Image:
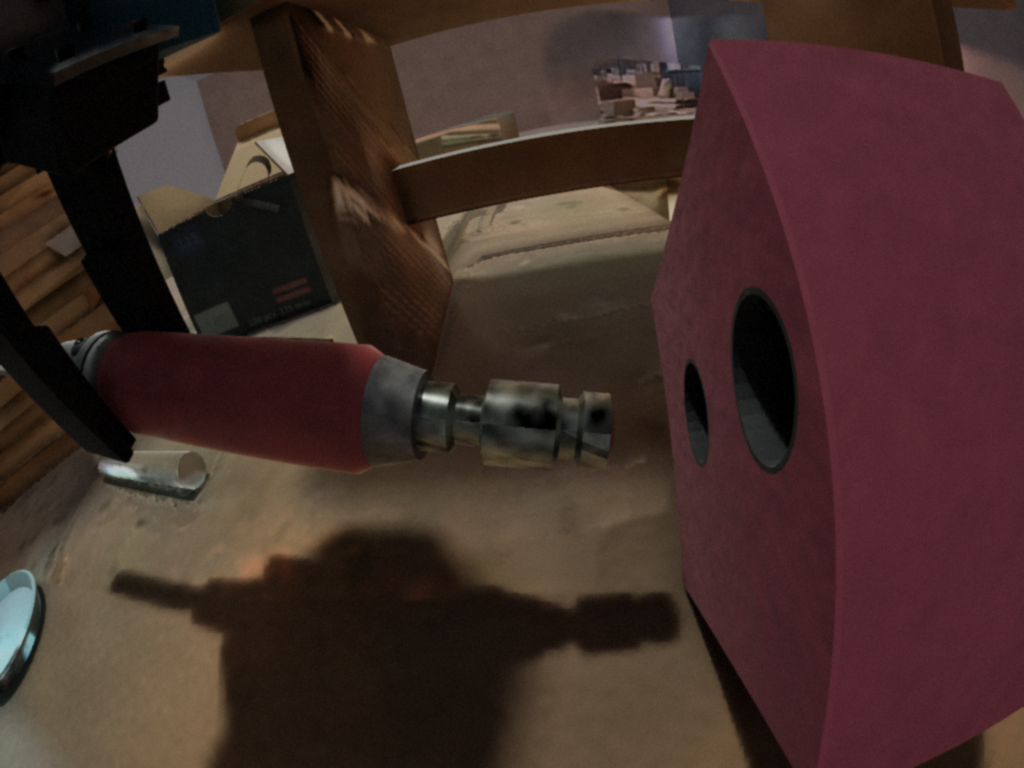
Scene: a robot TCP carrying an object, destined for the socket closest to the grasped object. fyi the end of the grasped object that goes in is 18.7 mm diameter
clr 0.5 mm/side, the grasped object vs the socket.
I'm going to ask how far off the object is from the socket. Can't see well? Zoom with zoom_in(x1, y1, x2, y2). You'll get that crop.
zoom_in(230, 90, 820, 680)
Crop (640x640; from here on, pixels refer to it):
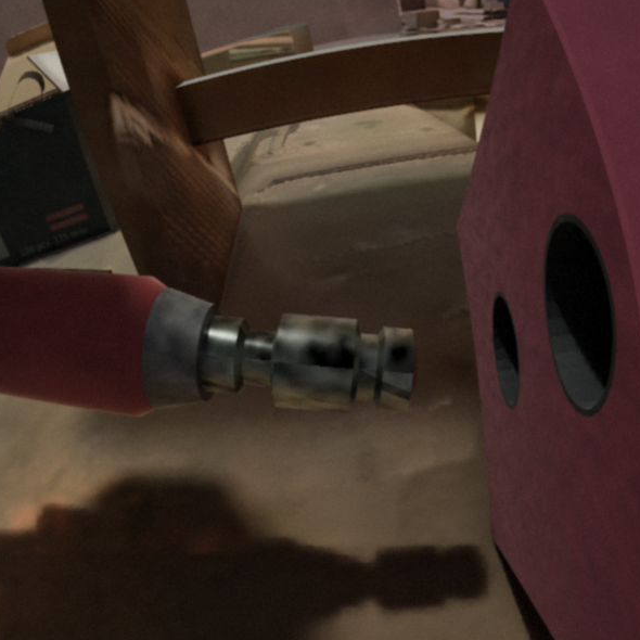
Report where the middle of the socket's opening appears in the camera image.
(504, 350)
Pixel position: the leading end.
(413, 371)
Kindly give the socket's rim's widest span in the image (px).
110 px
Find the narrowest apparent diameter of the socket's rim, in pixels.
22 px
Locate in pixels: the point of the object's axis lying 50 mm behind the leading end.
(146, 346)
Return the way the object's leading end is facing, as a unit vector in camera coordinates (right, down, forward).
[0.99, 0.08, -0.08]
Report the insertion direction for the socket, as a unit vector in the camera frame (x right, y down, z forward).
[0.98, -0.12, -0.18]
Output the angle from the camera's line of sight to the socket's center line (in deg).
78 deg
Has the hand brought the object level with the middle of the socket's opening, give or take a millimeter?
No
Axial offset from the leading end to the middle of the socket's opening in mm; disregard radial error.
17.2 mm
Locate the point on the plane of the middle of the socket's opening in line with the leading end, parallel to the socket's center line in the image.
(506, 359)
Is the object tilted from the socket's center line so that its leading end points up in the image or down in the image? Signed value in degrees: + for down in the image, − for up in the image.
11
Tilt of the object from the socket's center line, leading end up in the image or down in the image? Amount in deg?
Down, 11 deg
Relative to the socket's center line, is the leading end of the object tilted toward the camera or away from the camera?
Away
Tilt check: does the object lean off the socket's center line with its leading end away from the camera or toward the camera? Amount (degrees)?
Away, 7 deg
